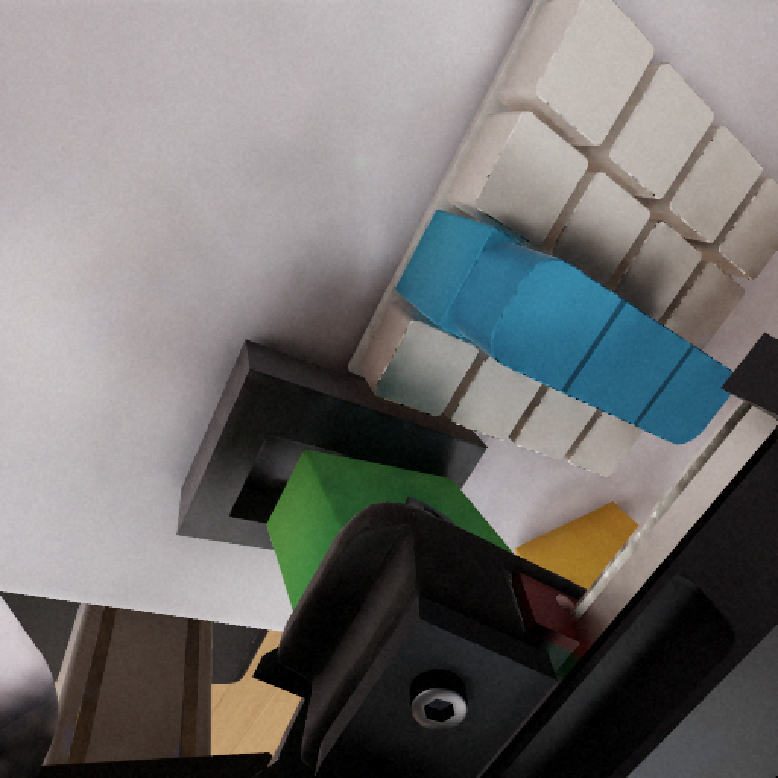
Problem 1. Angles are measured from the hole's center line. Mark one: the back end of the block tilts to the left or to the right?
right
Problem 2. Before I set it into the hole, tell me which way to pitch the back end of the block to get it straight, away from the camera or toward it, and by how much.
Toward the camera by 5°
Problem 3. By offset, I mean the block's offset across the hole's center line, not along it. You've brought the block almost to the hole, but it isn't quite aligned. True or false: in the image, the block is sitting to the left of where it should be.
False
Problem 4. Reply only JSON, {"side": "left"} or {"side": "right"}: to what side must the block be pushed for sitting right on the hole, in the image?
{"side": "left"}
